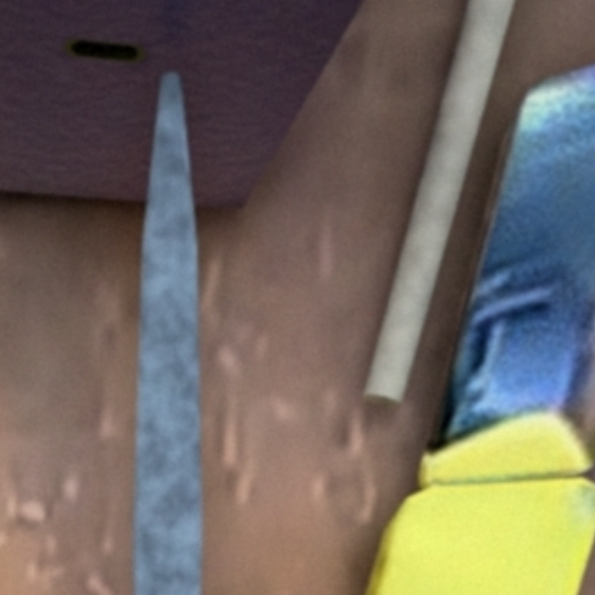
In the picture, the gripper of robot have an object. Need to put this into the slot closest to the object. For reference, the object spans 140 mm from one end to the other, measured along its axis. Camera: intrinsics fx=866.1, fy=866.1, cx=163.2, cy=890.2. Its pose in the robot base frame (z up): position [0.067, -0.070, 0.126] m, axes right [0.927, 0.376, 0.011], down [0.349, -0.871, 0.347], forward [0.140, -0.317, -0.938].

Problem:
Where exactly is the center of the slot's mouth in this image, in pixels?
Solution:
[104, 50]
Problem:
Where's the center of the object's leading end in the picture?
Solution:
[170, 78]
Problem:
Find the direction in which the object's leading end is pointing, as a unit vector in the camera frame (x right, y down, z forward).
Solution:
[0.00, -0.96, -0.29]
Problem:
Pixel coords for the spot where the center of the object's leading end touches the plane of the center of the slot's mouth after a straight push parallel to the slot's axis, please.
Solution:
[171, 50]
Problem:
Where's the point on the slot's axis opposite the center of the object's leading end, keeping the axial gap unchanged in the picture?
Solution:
[105, 79]
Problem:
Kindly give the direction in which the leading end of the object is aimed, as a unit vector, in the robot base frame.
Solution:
[-0.37, 0.93, -0.05]
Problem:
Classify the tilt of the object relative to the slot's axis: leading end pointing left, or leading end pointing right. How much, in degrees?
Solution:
Left, 1°
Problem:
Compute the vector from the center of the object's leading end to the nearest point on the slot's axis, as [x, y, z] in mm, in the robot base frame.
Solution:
[-5.2, -2.0, -0.4]
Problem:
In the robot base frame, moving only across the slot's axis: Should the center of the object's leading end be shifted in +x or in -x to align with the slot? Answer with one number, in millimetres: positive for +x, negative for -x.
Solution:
-5.2
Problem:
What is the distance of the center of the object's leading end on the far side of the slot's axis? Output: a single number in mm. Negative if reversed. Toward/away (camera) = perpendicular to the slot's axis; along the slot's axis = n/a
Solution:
-0.5
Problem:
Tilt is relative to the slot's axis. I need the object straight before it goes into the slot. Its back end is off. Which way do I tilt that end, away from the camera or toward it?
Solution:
Away from the camera.
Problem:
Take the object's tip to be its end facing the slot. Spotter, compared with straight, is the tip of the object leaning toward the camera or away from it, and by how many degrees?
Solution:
Away from the camera, 3°
